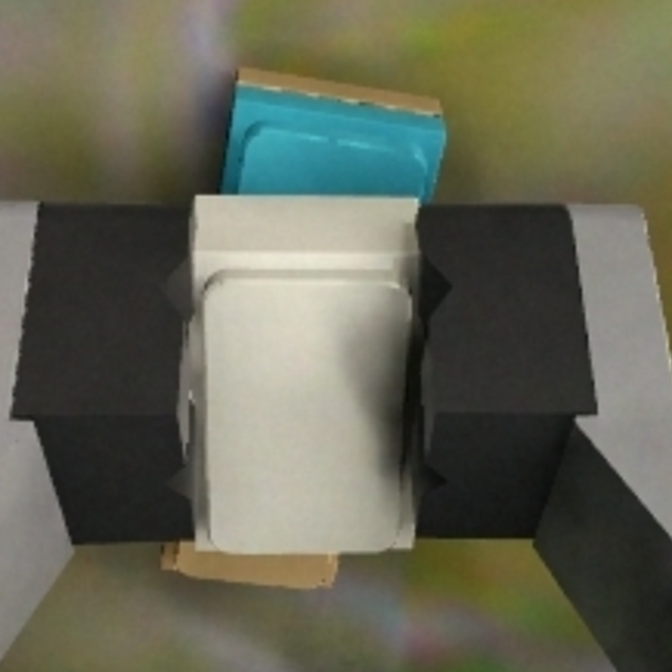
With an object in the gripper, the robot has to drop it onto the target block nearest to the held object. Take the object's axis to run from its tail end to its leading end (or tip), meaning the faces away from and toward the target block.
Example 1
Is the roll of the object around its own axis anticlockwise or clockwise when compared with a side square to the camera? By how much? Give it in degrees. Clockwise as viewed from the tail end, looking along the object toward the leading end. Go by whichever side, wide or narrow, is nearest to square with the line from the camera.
Clockwise, 1°

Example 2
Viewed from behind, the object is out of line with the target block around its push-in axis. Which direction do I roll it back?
Clockwise

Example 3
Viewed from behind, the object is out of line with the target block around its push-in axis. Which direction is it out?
Counterclockwise

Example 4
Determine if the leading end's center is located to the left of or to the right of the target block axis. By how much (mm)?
Left, 0.1 mm

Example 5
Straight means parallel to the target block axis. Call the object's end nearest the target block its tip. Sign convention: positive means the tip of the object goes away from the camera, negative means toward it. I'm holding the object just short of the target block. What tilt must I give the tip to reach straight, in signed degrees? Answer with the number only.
-3

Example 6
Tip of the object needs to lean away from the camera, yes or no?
No

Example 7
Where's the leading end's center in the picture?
(305, 341)

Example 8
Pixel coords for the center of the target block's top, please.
(305, 314)

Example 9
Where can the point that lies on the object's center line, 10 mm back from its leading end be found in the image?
(305, 413)

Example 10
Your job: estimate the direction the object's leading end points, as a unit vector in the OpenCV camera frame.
[-0.06, -0.43, 0.90]

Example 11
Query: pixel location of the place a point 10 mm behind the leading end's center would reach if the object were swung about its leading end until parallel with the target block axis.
(305, 420)

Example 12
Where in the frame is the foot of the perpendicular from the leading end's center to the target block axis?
(306, 341)
